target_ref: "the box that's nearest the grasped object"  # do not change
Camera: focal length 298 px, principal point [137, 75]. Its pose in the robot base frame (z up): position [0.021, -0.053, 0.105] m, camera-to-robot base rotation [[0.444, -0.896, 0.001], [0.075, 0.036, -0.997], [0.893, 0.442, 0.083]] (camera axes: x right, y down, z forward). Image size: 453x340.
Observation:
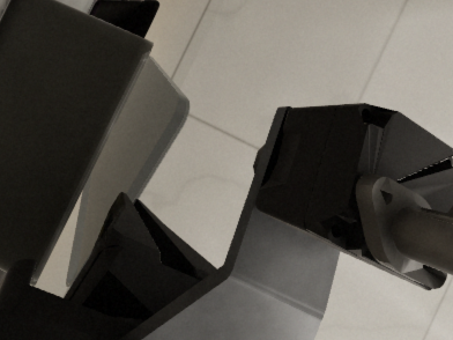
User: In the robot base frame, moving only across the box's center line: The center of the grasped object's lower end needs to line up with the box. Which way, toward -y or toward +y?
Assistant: +y
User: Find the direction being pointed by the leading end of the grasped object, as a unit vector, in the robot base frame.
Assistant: [0.04, 0.08, -1.00]
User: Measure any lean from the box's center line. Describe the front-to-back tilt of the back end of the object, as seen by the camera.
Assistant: Leaning away from the camera
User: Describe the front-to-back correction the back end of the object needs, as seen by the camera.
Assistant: Leaning toward the camera
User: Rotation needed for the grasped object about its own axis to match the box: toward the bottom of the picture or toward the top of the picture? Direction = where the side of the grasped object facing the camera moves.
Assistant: Up
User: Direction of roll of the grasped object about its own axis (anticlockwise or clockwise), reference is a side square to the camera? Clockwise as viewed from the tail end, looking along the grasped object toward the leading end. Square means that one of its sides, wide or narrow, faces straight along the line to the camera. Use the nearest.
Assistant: Anticlockwise
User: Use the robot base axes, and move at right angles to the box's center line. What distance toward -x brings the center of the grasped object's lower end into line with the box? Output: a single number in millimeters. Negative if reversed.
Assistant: -6
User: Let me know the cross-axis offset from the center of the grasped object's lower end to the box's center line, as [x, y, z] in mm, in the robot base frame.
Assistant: [6.3, 27.3, 0.0]
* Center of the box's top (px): [101, 126]
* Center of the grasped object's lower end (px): [117, 134]
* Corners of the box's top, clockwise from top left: [132, 53], [157, 39], [28, 300], [78, 163]
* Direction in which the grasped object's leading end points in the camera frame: [-0.87, -0.47, -0.16]
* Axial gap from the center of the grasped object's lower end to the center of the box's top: 18 mm
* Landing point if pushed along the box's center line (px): [100, 126]
